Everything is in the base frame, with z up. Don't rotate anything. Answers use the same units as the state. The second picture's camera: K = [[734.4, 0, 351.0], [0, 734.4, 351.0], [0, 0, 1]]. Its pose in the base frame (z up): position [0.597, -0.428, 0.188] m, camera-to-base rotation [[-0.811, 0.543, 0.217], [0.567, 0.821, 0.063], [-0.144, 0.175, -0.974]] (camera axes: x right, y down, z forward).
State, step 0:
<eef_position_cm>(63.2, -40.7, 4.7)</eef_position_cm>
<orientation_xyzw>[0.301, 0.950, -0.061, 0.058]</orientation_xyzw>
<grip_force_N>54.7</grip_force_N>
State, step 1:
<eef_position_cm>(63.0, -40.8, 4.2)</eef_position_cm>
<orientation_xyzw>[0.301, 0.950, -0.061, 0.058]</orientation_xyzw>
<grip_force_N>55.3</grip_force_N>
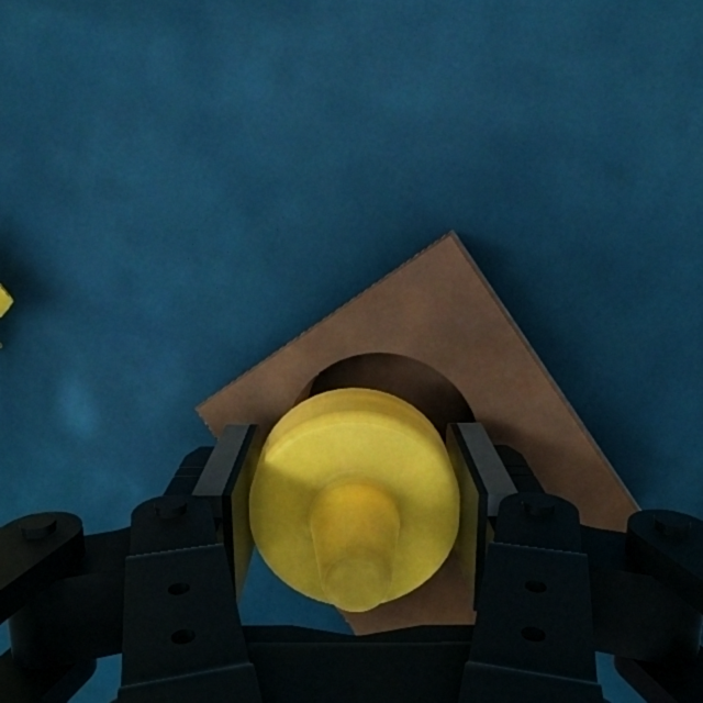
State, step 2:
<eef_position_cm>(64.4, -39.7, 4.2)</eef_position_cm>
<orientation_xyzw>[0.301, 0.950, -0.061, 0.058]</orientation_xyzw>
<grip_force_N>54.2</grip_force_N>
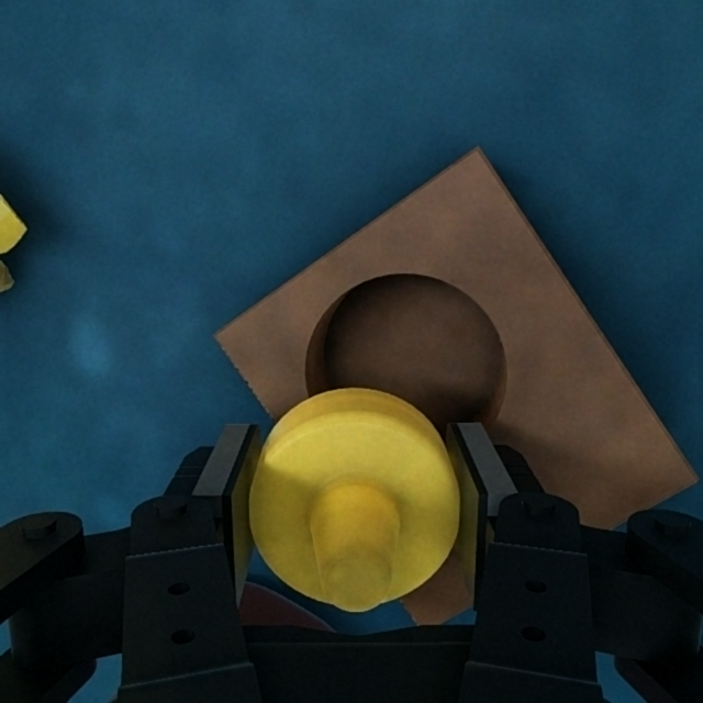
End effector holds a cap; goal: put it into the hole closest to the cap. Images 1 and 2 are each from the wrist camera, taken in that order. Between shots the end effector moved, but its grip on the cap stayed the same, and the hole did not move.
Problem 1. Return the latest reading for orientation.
[0.301, 0.950, -0.061, 0.058]
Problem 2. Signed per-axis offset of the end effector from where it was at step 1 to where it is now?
(1.4, 1.1, 0.0)
